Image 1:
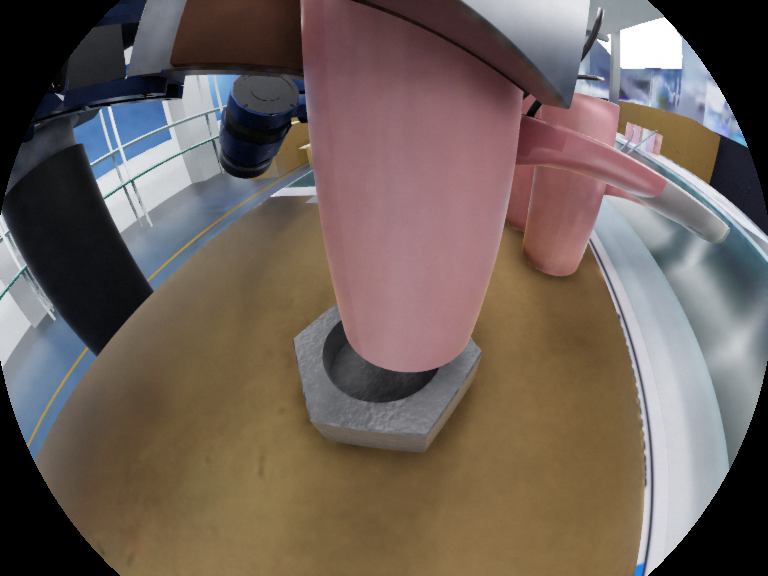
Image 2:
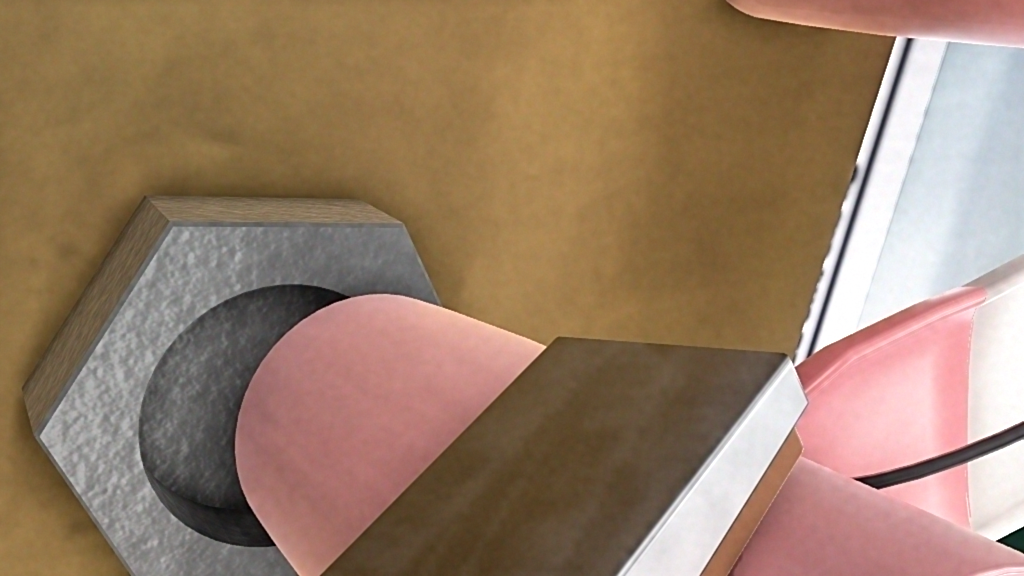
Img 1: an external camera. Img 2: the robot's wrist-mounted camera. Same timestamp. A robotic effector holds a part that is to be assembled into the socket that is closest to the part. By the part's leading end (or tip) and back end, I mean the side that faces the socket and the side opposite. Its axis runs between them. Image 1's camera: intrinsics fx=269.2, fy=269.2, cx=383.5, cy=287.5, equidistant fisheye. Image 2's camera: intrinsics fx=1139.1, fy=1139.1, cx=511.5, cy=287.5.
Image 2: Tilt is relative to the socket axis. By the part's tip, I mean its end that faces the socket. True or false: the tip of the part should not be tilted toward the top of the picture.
False

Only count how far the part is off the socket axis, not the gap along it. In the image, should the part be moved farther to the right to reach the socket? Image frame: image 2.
No

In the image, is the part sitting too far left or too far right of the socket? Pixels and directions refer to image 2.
Right

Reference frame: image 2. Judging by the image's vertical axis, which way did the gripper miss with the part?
Up

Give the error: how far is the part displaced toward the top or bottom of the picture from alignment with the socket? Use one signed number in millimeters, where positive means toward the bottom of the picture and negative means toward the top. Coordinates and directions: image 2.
-1.2 mm

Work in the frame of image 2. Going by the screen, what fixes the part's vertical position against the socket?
Bring it lower

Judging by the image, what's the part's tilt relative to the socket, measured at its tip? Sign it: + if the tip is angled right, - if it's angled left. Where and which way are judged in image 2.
-4°

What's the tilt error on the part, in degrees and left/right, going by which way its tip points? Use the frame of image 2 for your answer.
4° left
